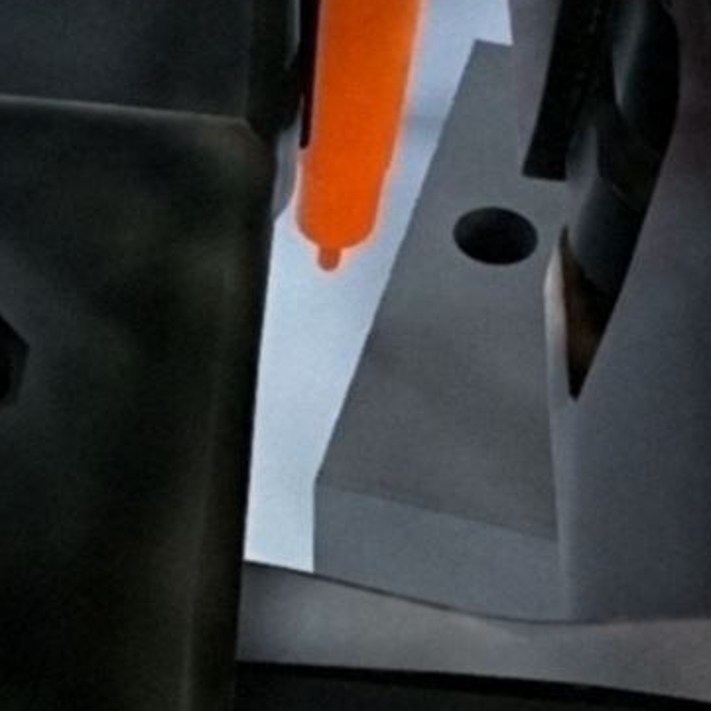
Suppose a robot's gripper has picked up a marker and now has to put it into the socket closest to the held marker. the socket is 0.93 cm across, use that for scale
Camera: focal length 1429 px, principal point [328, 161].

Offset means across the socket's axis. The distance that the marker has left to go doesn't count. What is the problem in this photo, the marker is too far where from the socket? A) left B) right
A
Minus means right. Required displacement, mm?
-18 mm
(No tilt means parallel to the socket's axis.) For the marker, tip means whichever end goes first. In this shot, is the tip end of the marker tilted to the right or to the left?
It's tilted to the left.
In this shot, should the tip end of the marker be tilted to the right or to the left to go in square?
It should be tilted to the right.
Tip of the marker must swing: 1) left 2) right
2
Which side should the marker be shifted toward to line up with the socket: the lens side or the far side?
the far side
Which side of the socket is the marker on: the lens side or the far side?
the lens side
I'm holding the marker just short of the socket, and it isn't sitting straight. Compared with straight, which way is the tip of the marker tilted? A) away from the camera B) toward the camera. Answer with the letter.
A
